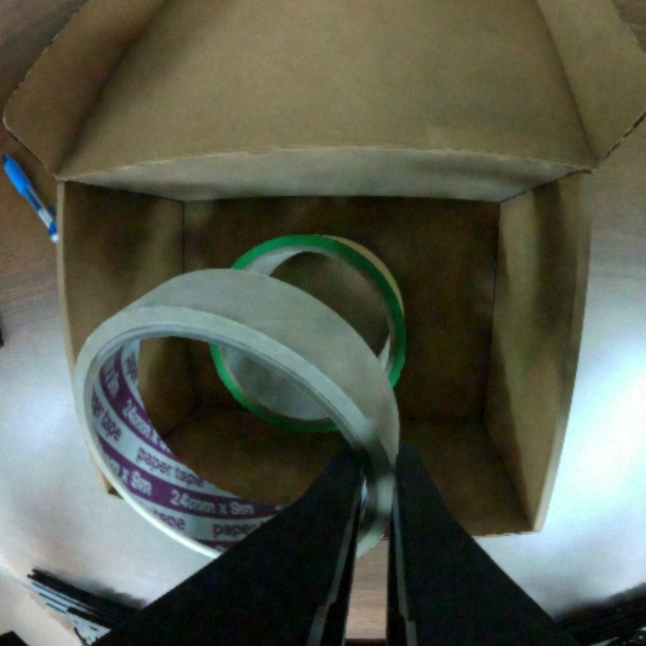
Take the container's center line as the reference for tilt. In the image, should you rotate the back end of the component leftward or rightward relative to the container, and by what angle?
Rightward, 2°

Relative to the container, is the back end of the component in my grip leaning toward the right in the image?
No

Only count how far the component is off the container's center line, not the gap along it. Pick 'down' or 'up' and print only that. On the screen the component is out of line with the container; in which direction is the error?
down

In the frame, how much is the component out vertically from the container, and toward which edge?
11 mm, toward the bottom edge

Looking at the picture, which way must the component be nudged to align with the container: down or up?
Up

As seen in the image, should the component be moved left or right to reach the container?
Right

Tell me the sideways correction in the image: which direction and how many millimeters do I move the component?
Right, 8 mm

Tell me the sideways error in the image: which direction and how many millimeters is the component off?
Left, 8 mm

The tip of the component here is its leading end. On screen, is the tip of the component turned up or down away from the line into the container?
up

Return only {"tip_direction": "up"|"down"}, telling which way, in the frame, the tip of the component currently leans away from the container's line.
{"tip_direction": "up"}

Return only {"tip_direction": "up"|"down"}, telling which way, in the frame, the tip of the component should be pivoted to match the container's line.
{"tip_direction": "down"}
